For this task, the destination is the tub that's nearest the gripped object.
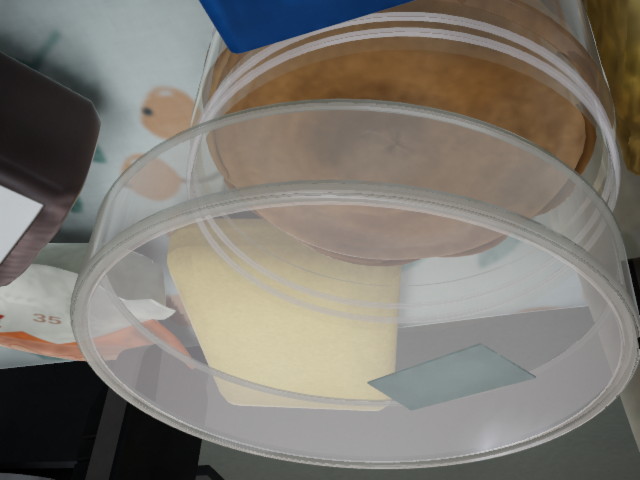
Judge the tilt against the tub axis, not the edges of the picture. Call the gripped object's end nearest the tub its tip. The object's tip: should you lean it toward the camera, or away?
away

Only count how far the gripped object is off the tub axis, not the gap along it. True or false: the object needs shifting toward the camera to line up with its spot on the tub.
False

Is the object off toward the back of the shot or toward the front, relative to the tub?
Toward the front

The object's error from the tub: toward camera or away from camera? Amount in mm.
Toward camera, 7 mm.

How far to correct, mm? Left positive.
-7 mm

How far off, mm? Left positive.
7 mm

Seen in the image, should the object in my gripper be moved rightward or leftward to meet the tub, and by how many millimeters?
Rightward, 7 mm
